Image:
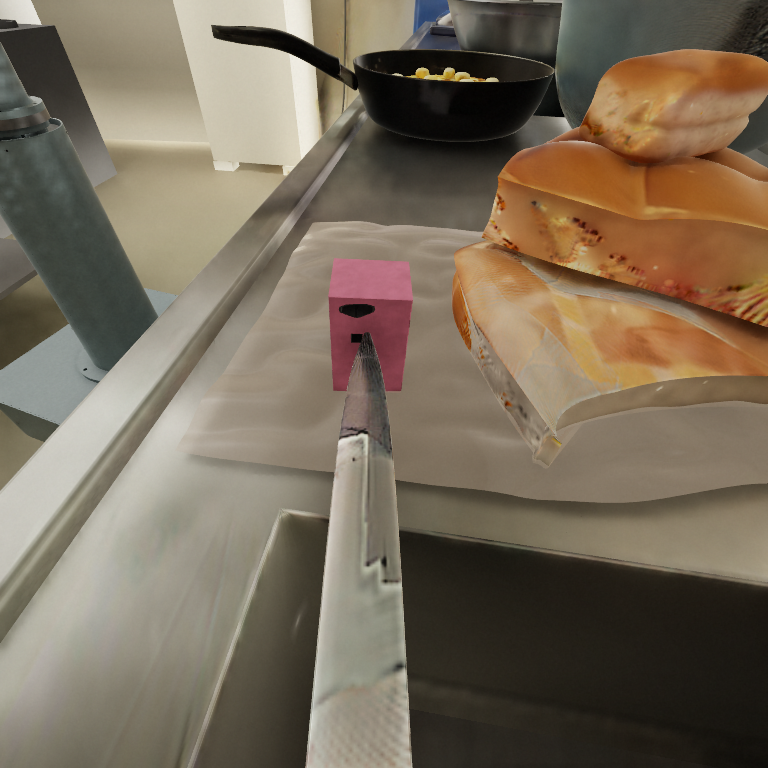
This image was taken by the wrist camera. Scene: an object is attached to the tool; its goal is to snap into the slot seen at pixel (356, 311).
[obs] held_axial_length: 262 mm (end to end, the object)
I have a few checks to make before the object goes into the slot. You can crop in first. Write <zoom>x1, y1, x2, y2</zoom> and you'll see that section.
<zoom>310, 300, 420, 410</zoom>
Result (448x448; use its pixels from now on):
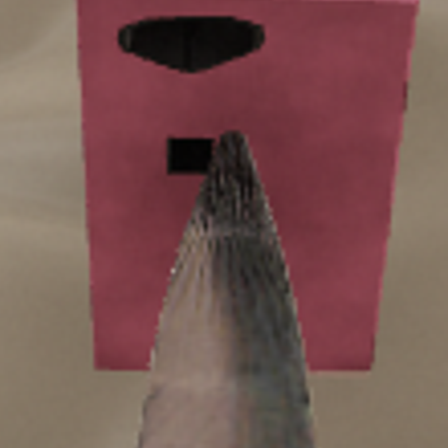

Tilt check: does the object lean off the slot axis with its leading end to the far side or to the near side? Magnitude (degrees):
5° to the far side

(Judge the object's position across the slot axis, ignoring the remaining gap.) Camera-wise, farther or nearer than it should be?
Farther

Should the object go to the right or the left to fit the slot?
It should go to the left.

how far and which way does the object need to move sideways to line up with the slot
5 mm left

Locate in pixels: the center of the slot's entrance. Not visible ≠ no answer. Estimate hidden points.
[191, 44]

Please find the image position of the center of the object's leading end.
[232, 137]

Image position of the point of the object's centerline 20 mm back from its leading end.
[230, 250]

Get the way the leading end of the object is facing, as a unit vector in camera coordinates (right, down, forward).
[-0.02, -0.65, 0.76]

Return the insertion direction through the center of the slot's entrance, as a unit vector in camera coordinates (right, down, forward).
[-0.01, -0.72, 0.70]

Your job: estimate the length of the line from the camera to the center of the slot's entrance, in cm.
17.9 cm

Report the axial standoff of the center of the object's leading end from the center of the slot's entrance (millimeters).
7
